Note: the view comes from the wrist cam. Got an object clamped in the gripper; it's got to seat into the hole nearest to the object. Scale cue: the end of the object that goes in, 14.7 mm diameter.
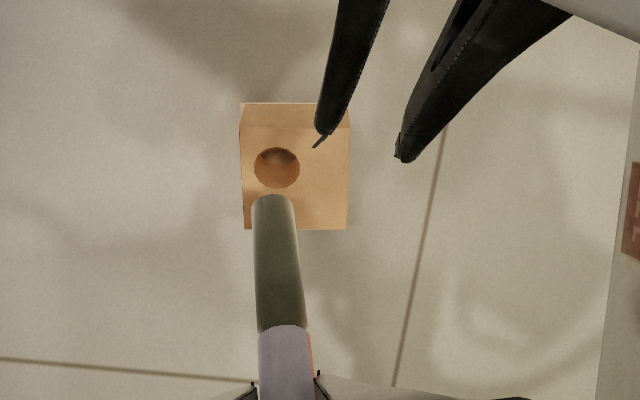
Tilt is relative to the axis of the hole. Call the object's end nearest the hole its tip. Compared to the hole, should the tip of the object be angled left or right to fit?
Right.
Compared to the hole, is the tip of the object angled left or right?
Left.
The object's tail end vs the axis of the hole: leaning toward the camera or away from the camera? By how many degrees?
Away, 14°
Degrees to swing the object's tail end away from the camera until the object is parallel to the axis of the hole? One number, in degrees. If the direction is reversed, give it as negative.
-14
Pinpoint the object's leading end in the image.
(272, 207)
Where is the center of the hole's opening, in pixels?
(276, 168)
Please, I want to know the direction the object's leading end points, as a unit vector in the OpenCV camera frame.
[-0.12, -0.67, 0.73]
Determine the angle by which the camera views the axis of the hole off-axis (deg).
26°
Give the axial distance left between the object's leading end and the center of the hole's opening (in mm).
32.3 mm
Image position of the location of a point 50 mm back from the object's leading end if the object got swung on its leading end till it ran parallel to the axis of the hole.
(262, 297)
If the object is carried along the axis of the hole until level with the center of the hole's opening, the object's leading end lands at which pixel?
(276, 167)
